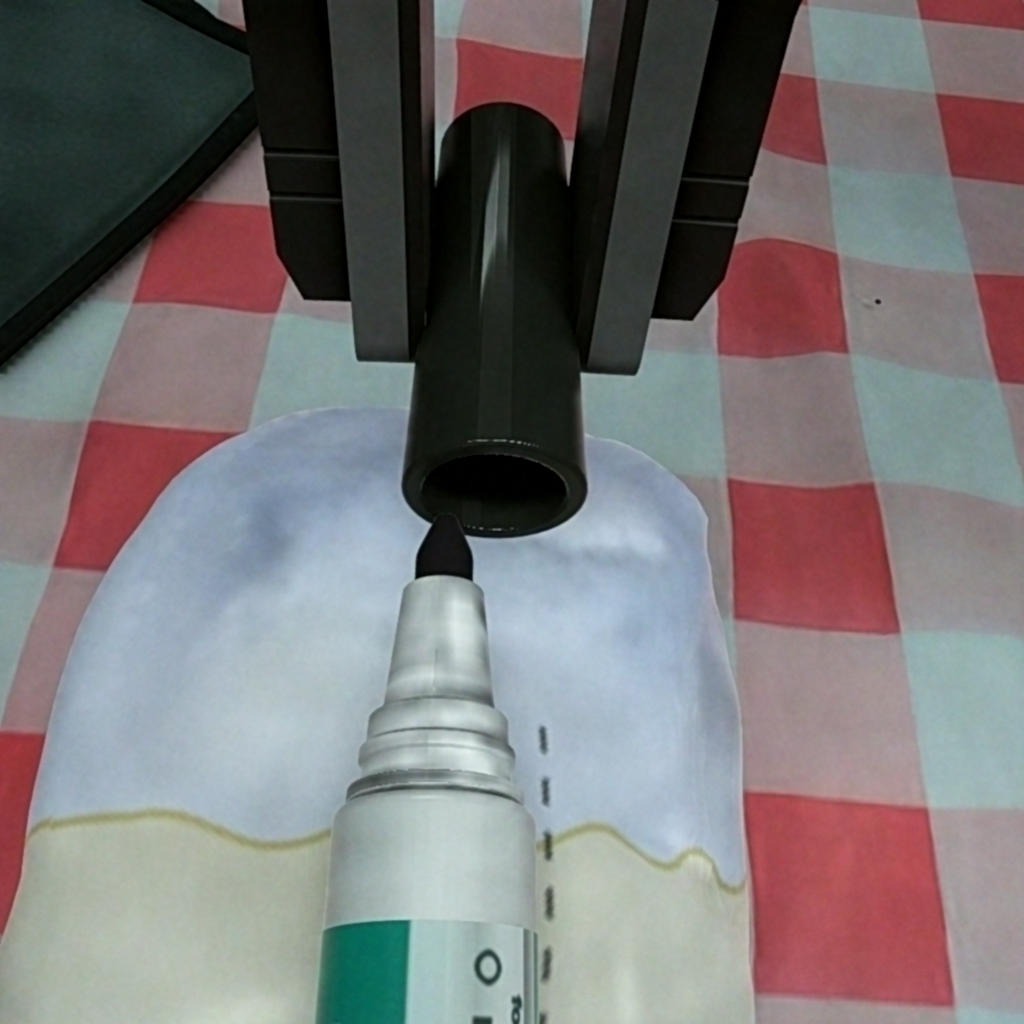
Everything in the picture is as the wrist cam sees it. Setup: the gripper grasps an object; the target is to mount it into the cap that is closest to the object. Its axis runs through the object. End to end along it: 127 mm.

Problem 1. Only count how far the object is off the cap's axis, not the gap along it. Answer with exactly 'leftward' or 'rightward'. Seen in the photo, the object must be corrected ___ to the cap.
rightward
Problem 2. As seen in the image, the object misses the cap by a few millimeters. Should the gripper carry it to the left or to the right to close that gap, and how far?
To the right, 4.2 mm
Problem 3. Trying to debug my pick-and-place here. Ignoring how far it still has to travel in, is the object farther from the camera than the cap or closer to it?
Farther
